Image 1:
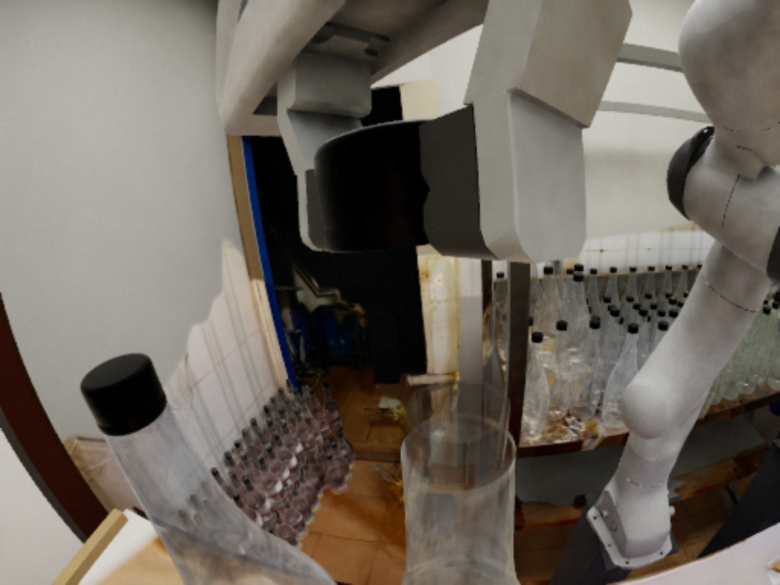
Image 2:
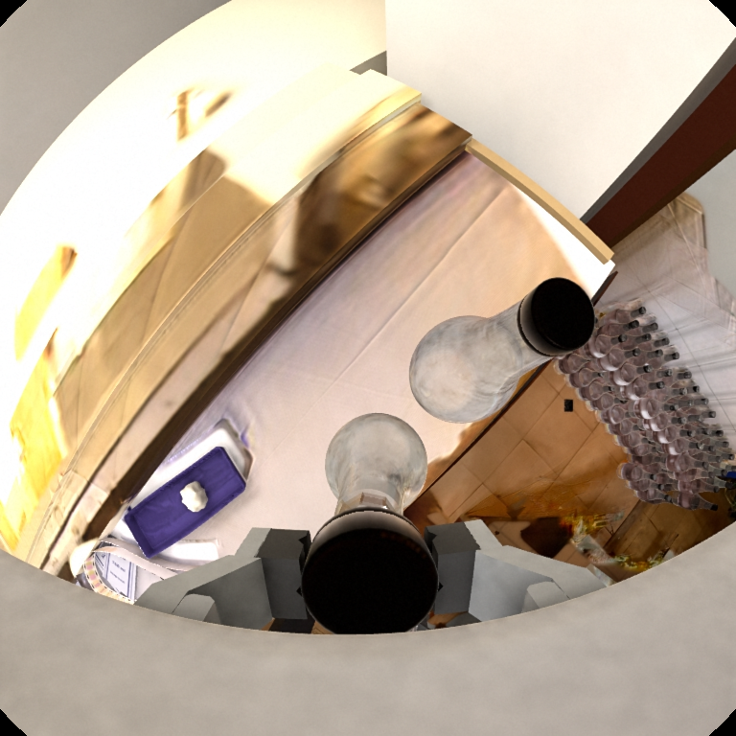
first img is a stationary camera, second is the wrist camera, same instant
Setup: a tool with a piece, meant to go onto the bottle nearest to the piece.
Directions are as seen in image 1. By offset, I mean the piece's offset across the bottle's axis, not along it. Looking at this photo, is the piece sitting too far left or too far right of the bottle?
It's sitting too far left.
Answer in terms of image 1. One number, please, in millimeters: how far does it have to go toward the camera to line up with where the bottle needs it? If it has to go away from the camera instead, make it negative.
-1.9 mm
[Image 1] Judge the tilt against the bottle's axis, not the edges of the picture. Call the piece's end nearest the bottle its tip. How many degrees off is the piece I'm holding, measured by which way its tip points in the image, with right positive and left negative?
2°
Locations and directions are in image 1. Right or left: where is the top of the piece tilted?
left
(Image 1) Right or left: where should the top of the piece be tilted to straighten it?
right
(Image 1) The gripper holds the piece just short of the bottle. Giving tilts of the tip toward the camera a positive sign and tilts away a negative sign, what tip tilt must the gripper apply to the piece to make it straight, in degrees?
-4°
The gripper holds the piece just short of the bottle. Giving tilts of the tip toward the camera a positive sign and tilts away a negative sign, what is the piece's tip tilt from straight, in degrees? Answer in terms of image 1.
+4°
